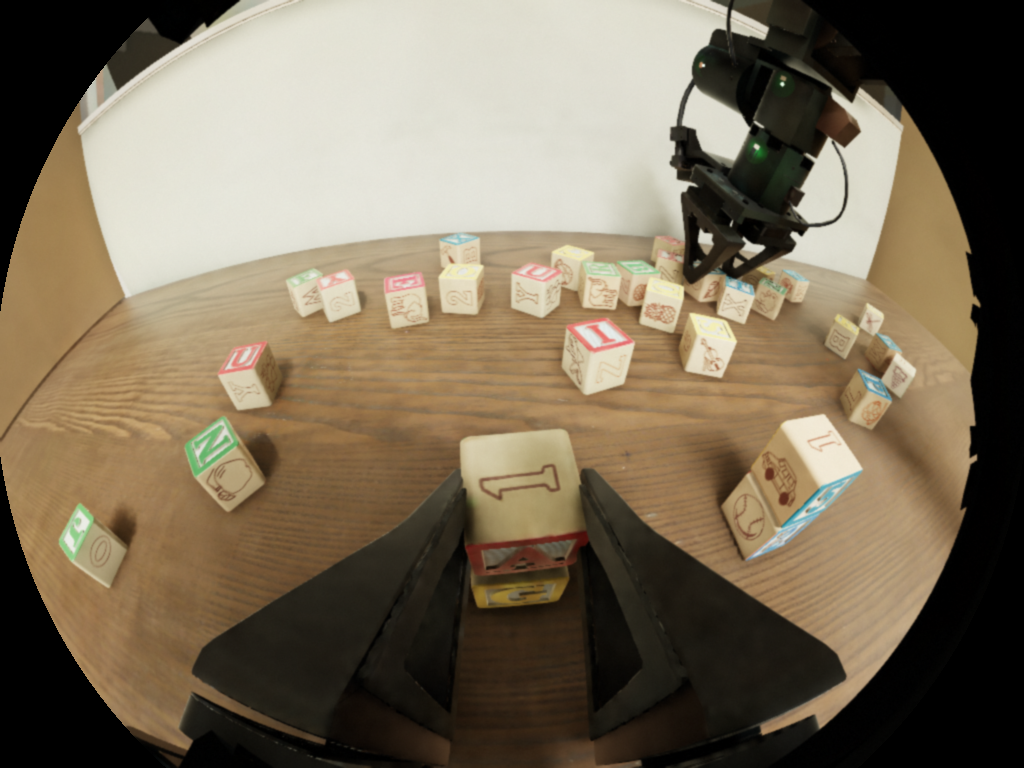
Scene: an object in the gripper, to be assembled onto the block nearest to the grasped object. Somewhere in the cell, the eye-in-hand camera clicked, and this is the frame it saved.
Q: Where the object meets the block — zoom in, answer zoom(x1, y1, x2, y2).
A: zoom(410, 420, 630, 640)
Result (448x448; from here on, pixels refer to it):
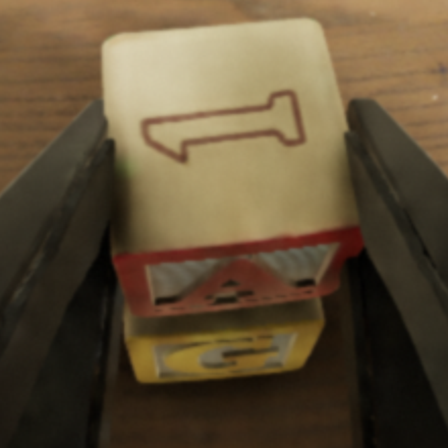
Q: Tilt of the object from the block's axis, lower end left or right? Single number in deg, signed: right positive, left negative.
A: 0
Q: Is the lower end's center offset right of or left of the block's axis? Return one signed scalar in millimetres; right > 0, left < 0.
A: 0.4
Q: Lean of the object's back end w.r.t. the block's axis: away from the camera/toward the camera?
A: toward
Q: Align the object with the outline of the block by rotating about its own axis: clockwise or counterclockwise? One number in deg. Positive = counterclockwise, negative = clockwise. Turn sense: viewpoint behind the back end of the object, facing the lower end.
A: -1
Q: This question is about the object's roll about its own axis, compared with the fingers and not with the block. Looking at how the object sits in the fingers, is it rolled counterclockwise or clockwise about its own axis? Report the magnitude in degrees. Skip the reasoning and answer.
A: 8° counterclockwise
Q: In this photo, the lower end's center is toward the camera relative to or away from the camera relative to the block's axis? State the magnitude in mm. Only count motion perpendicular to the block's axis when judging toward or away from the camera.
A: 2.7 mm away
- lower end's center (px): x=221, y=216
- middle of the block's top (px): x=216, y=242
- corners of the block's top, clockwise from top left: x=120, y=165, x=292, y=153, x=324, y=322, x=127, y=340
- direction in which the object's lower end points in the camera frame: [-0.02, 0.70, 0.71]
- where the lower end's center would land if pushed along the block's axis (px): x=220, y=227
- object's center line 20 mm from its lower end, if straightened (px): x=225, y=150
